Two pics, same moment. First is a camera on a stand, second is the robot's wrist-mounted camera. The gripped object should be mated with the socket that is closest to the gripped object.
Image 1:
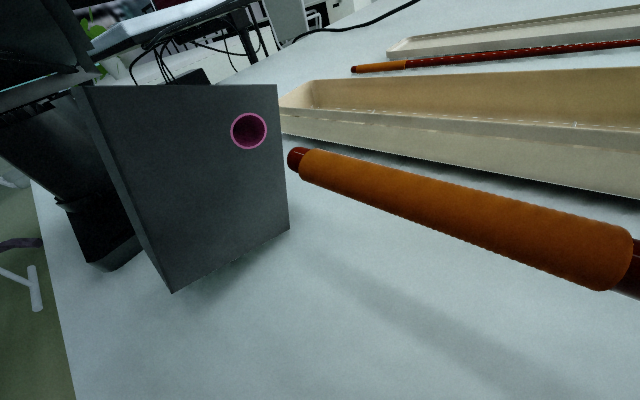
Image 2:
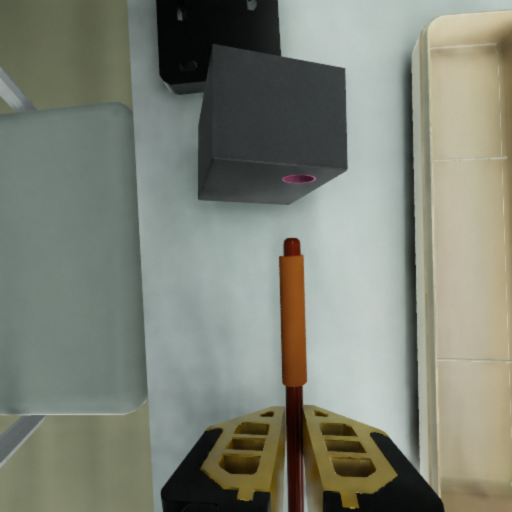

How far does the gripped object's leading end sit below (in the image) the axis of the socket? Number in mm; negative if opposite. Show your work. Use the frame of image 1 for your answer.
Leading end at (292, 157), socket at (249, 131)
Gap along the axis ≈ 23.4 mm
Pushed straight in, it lands at (247, 145)
Its miss has a component of 14.6 px toward the bottom of the picture
Scale that way ≈ 3.0 px/mm
Offset = 14.6 / 3.0 = 4.9 mm
Answer: +4.9
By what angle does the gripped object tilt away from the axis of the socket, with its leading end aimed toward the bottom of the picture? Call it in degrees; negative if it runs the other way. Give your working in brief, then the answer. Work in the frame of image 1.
Leading end at (292, 157)
50 mm back along its center line: (513, 229)
If it were straight, that would be at (519, 218)
The difference has a component of 13.6 px toward the bottom of the picture
At about 6.75 px/mm, that's 13.6 / 6.75 = 2.0 mm
Its tail end leans asin(2.0 / 50) = 2° that way, so its leading end points toward the top of the picture
Answer: -2
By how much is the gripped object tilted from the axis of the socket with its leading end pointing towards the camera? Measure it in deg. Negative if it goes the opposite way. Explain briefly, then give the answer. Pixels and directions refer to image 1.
If it were straight, the gripped object would be seen about 43° from end-on
It's seen about 45° from end-on
Its tail end leans 45 - 43 = 2° further from the camera, so its leading end points nearer to the camera
Answer: +2
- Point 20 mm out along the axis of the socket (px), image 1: (288, 138)
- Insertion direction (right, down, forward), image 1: [-0.73, -0.29, 0.61]
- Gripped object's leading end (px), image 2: (291, 237)
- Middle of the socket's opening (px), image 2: (298, 179)
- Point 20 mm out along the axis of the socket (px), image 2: (299, 228)
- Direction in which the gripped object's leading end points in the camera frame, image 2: [-0.02, -1.00, 0.00]
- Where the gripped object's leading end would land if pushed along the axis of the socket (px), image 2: (290, 182)
